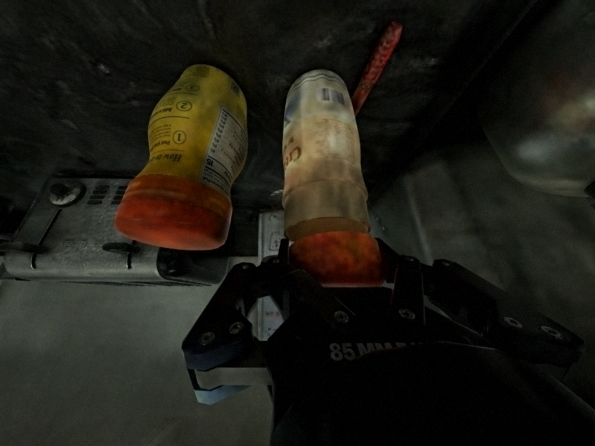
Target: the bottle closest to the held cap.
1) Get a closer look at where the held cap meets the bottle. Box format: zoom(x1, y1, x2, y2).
zoom(270, 150, 430, 310)
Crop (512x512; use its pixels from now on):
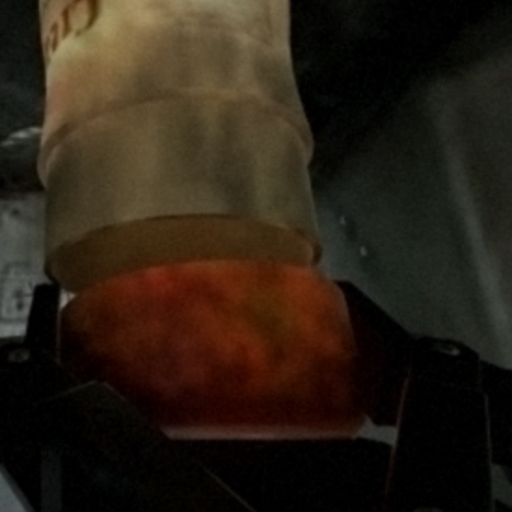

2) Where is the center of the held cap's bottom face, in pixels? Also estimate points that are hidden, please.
(195, 319)

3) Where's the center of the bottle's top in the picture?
(178, 270)

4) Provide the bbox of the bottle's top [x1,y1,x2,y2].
[43, 213, 320, 306]

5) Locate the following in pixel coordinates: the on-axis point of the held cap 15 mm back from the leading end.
(201, 374)

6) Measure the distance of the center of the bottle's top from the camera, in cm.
14.9 cm

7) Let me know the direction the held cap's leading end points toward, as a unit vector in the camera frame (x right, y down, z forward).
[-0.01, -0.88, 0.48]

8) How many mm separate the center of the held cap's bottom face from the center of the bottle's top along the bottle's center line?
9.6 mm

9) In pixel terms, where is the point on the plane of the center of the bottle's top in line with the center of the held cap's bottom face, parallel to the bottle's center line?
(192, 285)

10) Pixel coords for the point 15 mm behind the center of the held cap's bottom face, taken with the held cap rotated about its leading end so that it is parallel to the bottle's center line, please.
(200, 375)

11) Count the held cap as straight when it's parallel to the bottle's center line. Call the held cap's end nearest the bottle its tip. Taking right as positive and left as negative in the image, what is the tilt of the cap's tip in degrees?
-2°

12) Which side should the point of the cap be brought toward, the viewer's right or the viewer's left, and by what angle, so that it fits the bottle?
The viewer's right, 2°

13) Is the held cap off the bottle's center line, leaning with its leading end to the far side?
Yes

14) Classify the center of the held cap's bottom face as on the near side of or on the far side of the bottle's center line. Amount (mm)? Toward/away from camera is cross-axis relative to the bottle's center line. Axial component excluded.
14.0 mm to the far side

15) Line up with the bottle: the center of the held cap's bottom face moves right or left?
Left

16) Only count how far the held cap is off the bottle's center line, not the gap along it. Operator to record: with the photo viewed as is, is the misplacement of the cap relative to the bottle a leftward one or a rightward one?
Rightward
